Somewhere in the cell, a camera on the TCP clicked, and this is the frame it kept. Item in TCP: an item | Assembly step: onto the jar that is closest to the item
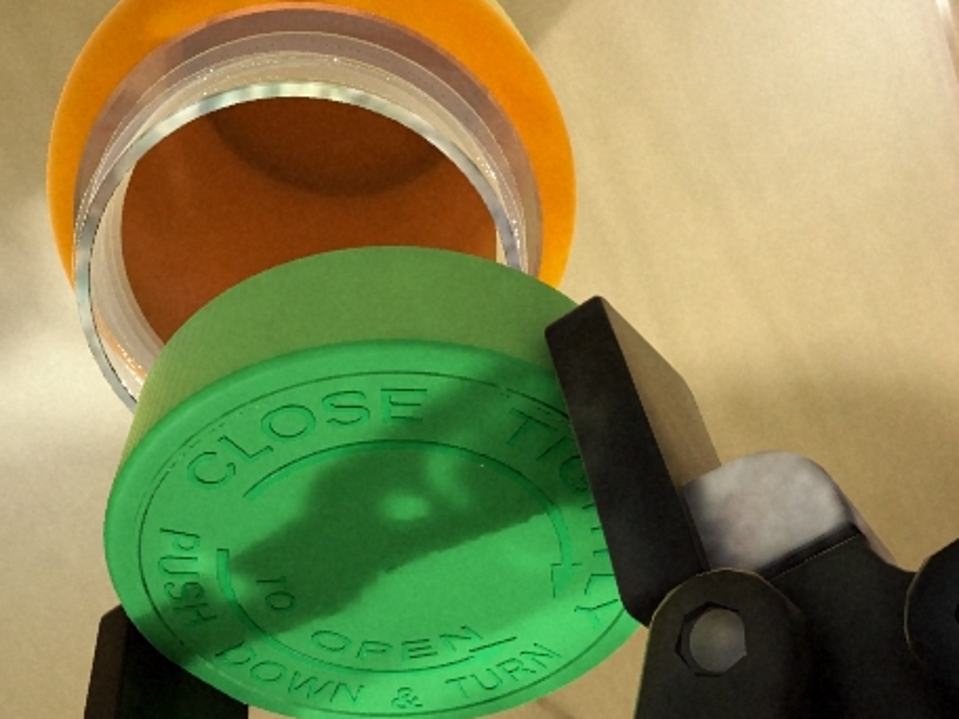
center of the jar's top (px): (303, 306)
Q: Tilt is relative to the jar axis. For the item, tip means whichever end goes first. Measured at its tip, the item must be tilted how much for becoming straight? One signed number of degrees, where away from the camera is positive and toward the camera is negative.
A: +10°
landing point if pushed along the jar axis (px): (393, 421)
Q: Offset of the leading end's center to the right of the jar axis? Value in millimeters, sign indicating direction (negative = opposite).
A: 14
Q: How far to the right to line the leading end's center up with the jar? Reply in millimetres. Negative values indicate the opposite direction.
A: -14
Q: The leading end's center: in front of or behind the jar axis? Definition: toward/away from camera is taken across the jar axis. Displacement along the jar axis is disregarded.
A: behind
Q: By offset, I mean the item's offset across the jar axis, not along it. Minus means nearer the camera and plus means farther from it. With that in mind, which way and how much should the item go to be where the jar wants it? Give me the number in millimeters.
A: -18 mm
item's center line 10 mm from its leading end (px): (394, 518)
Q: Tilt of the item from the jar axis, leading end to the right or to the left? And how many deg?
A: 0°
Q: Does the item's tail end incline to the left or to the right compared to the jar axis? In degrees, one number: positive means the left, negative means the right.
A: 0
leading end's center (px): (394, 464)
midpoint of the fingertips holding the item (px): (374, 464)
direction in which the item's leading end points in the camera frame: [-0.04, -0.60, 0.80]
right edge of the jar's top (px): (524, 317)
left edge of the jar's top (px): (71, 294)
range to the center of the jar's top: 13.6 cm
